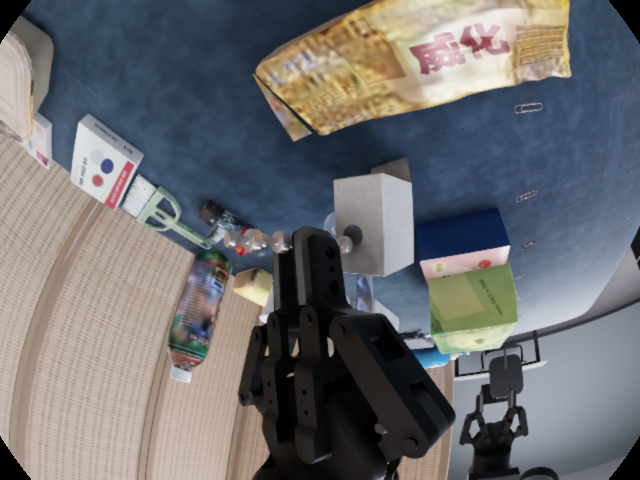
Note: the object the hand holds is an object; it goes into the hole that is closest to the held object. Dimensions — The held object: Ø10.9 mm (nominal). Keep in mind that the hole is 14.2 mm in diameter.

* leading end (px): [346, 245]
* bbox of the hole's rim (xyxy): [343, 224, 362, 247]
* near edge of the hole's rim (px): [362, 234]
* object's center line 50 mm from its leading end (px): [279, 242]
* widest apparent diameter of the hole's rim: 23 px
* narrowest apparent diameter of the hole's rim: 19 px
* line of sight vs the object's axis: 40°
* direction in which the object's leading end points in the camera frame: [0.72, 0.04, 0.70]
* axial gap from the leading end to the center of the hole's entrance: 2.6 mm
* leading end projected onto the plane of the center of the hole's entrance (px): [348, 244]
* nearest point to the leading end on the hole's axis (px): [350, 236]

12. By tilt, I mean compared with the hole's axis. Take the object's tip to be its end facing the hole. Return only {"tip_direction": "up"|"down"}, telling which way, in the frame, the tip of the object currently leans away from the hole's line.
{"tip_direction": "down"}

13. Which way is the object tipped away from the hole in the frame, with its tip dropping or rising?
dropping

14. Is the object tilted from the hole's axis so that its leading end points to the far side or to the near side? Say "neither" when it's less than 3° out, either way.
near side

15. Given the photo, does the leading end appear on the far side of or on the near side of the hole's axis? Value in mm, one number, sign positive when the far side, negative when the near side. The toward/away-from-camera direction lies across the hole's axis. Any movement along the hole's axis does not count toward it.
+4.1

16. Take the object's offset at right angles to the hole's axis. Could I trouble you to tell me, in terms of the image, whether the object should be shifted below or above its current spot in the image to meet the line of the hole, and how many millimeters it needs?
Above, 5.1 mm
